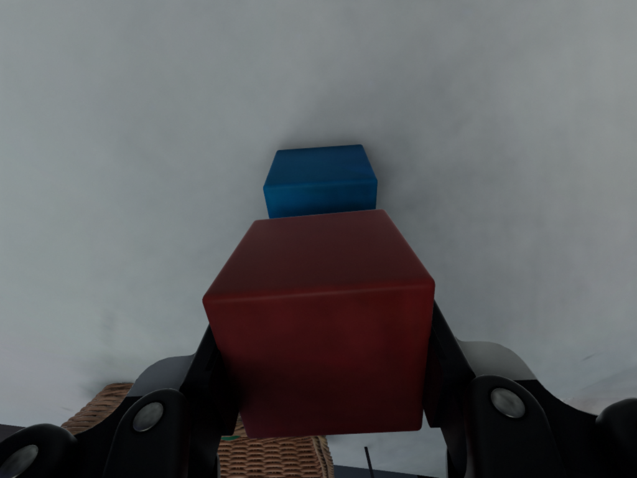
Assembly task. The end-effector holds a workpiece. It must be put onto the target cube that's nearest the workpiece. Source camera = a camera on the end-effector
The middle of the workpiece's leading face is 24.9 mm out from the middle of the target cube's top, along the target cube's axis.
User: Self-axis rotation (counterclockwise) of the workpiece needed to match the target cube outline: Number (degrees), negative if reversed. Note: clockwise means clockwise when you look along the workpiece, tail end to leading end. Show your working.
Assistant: Across its leading end, its midline runs from (264,275) to (384,265)
Matched to the target cube, that would run from (264,273) to (384,267)
So it's rolled about 2° counterclockwise
Answer: -2

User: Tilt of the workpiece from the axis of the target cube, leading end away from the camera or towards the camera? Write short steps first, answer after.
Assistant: Leading end at (324,270)
30 mm back along its center line: (324,320)
If it were straight, that would be at (325,334)
The difference has a component of 12.6 px towards the camera
At about 1.93 px/mm, that's 12.6 / 1.93 = 6.5 mm
Its tail end leans asin(6.5 / 30) = 13° that way, so its leading end points away from the camera
Answer: away

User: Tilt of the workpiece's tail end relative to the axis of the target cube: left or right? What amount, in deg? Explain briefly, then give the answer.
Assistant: Leading end at (324,270)
30 mm back along its center line: (324,320)
If it were straight, that would be at (325,334)
The difference has a component of 0.6 px left
At about 3.18 px/mm, that's 0.6 / 3.18 = 0.2 mm
Its tail end leans asin(0.2 / 30) = 0° that way
Answer: 0 degrees

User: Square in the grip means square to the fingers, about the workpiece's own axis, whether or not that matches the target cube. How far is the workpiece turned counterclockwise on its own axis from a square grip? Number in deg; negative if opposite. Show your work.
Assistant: Across its leading end, its midline runs from (264,275) to (384,265)
Square in the fingers, that would run from (264,274) to (384,266)
So it's rolled about 1° counterclockwise
Answer: 1

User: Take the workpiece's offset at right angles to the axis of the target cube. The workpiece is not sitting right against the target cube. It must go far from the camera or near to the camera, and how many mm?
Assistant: Near to the camera, by 2.3 mm.

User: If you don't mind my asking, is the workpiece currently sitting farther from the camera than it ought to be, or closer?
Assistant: farther

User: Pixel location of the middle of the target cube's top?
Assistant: (323,231)

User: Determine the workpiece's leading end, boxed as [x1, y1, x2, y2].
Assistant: [253, 207, 385, 321]

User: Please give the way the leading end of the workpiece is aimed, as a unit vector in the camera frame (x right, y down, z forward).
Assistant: [0.01, -0.41, 0.91]

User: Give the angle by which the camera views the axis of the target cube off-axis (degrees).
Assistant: 35 degrees

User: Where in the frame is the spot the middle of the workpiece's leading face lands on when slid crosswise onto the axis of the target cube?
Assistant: (324,266)

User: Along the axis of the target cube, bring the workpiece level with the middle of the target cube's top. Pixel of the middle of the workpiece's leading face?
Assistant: (323,234)
